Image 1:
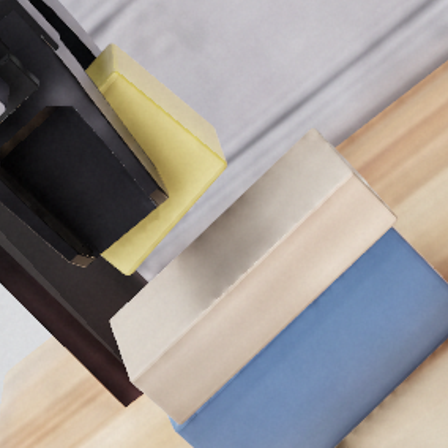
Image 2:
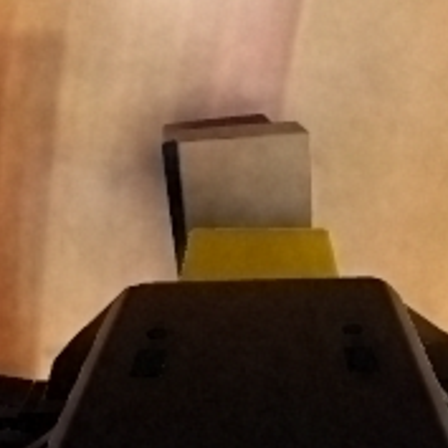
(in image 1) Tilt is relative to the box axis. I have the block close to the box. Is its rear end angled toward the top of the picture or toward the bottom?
Bottom
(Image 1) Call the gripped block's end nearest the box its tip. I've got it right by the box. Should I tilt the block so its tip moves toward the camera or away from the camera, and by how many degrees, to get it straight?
Tip away from the camera, 8.1°
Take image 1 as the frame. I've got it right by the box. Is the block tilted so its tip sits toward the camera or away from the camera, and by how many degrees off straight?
Tip toward the camera, 8.1°
